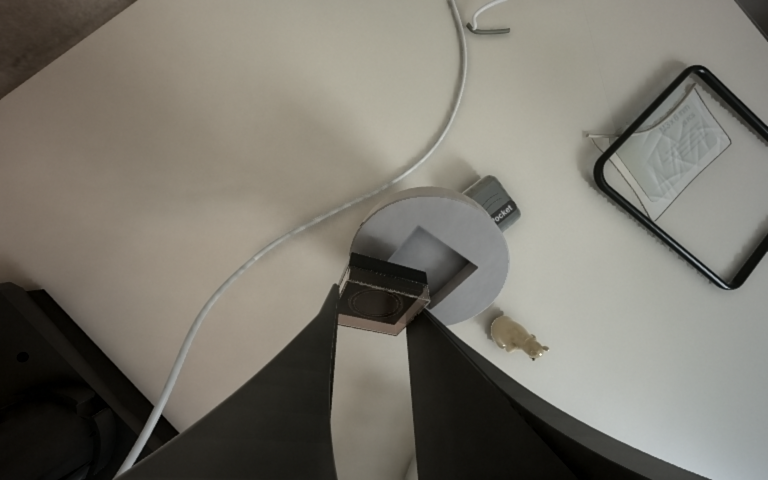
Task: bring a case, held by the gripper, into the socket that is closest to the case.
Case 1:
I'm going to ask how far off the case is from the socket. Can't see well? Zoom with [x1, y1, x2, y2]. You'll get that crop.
[270, 100, 580, 410]
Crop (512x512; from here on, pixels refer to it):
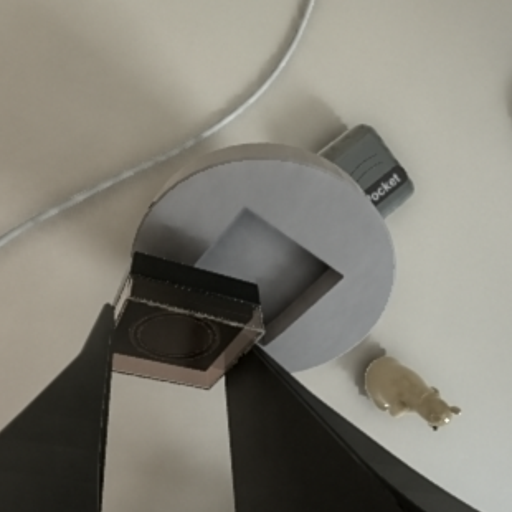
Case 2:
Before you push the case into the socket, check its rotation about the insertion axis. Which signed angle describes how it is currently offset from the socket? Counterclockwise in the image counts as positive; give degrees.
+12°
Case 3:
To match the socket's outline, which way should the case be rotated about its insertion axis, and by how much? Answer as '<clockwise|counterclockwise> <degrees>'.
clockwise 12
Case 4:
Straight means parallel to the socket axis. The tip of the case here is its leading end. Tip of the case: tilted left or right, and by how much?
Left by 8°
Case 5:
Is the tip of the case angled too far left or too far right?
Too far left
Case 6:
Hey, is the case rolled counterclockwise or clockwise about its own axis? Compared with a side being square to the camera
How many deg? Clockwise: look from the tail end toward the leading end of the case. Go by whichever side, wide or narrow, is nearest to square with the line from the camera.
18° clockwise
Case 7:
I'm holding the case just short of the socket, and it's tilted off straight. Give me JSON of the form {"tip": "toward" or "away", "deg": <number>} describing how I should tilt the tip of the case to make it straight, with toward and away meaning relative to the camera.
{"tip": "away", "deg": 15}
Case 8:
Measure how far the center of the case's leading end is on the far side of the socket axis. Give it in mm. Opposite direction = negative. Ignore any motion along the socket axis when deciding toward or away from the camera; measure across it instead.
4.8
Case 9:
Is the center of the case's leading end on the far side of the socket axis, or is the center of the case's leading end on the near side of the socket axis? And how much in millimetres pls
4.8 mm to the far side
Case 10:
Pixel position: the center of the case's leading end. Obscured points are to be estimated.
[176, 304]
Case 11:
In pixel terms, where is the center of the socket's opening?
[255, 283]
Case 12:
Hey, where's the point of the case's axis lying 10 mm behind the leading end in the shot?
[175, 329]
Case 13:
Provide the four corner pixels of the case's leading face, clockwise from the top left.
[134, 248], [259, 282], [208, 345], [104, 322]
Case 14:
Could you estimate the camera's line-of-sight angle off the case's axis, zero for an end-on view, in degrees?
54
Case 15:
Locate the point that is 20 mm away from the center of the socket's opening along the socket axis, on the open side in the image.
[257, 321]
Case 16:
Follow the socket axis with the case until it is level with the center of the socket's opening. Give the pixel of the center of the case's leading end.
[181, 285]
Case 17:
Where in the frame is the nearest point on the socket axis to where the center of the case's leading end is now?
[256, 303]
